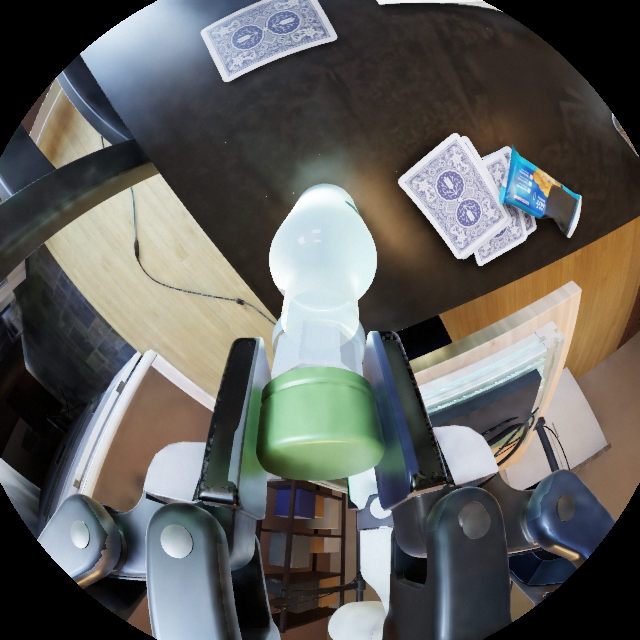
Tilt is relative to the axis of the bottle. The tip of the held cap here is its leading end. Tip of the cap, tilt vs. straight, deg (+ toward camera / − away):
-2°
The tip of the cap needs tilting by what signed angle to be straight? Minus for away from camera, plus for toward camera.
+2°
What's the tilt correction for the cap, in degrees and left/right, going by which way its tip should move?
5° right
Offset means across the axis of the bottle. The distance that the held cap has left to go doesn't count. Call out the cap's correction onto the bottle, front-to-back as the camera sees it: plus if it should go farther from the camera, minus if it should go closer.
-3 mm
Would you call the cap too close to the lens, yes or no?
No
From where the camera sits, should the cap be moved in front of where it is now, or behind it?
in front
